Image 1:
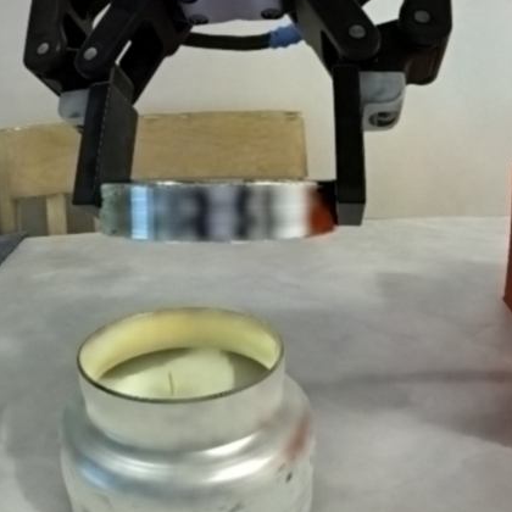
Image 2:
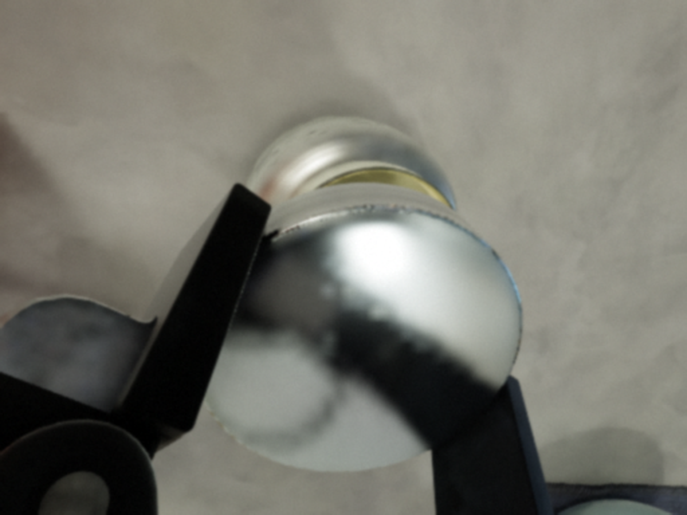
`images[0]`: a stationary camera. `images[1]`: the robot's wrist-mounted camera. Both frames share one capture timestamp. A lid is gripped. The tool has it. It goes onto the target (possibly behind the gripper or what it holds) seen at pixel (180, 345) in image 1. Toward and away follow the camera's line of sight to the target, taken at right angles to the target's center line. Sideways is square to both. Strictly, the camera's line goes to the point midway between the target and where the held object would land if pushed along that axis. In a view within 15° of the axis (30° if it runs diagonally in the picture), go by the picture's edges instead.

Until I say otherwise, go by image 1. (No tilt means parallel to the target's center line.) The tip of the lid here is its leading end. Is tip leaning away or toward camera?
toward
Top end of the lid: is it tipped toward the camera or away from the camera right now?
away
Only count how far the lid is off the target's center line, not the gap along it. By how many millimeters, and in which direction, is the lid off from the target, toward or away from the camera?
4.0 mm away from the camera
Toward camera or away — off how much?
4.0 mm away from the camera.
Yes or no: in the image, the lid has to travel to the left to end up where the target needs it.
Yes
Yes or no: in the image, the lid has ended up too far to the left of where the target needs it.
No
